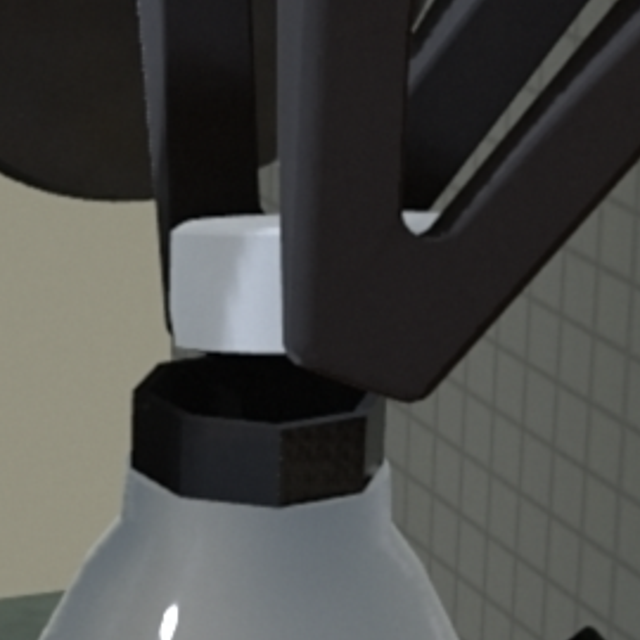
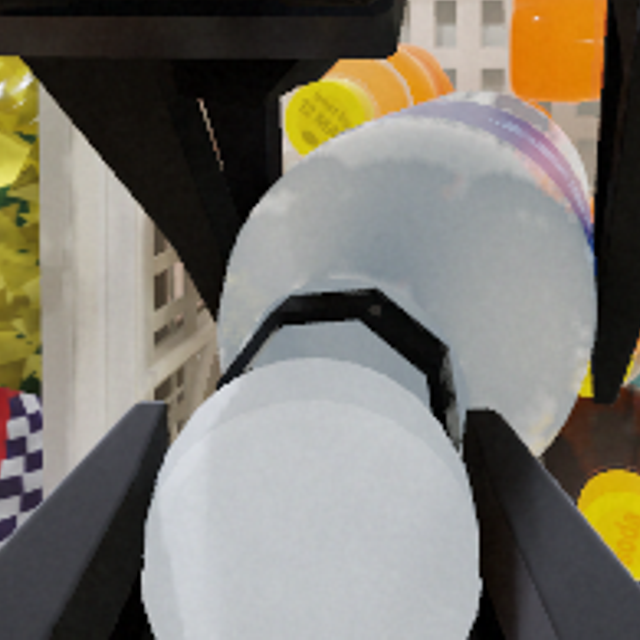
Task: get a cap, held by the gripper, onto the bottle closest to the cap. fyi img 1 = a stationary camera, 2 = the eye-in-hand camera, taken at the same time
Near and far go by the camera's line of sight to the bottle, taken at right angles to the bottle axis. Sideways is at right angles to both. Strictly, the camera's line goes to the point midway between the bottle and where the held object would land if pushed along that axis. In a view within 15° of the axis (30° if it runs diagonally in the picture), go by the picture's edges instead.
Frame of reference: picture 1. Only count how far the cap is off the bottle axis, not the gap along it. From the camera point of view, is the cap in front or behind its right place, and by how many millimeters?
Behind, 2.0 mm
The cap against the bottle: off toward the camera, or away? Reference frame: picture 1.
away
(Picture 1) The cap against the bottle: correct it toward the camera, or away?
toward the camera
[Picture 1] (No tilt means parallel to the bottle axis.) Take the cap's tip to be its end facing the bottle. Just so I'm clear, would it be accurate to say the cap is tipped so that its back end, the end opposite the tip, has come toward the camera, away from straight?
No
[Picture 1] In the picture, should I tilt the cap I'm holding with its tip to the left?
Yes
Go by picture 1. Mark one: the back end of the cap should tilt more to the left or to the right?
right
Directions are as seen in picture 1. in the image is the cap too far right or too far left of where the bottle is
too far right
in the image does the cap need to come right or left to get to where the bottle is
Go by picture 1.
left
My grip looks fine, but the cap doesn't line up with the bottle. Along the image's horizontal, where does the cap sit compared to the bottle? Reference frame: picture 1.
To the right of it.
